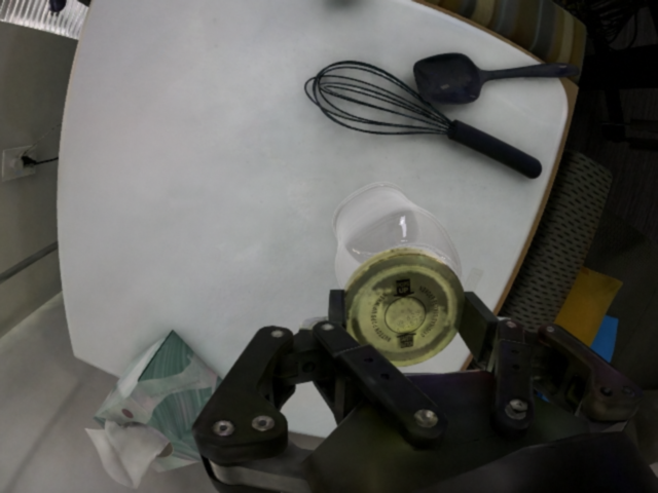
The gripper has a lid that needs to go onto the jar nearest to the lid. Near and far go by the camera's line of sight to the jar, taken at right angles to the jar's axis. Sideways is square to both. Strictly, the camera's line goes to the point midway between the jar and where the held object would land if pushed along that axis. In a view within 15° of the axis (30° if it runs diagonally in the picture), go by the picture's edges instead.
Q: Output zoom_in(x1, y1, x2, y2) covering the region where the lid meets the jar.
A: zoom_in(280, 160, 520, 400)
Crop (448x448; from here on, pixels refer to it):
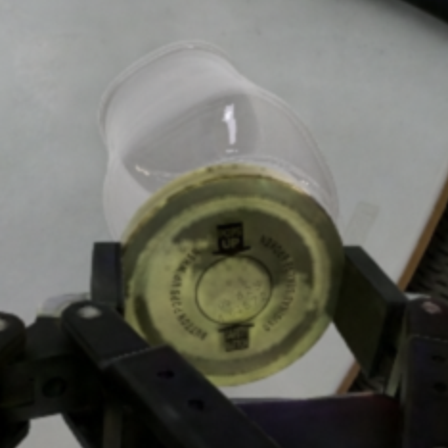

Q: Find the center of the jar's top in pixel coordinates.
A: (255, 266)

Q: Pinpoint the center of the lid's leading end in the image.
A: (226, 273)

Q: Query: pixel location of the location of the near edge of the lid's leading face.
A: (180, 175)

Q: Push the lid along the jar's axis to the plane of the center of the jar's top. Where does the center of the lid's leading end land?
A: (222, 263)

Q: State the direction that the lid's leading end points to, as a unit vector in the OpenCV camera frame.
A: [0.03, -0.27, 0.96]

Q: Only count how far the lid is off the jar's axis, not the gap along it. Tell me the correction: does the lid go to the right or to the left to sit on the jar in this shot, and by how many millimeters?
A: To the right, 8.6 millimeters

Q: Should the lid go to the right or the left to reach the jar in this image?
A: The right

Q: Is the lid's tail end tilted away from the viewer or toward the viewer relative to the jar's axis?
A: Toward

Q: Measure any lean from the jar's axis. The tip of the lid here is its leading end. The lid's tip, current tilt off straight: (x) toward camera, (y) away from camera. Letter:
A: y

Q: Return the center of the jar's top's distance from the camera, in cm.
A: 18.1 cm

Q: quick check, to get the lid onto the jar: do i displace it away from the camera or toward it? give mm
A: away from the camera, 6.0 mm

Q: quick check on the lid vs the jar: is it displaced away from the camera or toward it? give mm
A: toward the camera, 6.0 mm

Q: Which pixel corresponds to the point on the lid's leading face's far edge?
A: (264, 356)
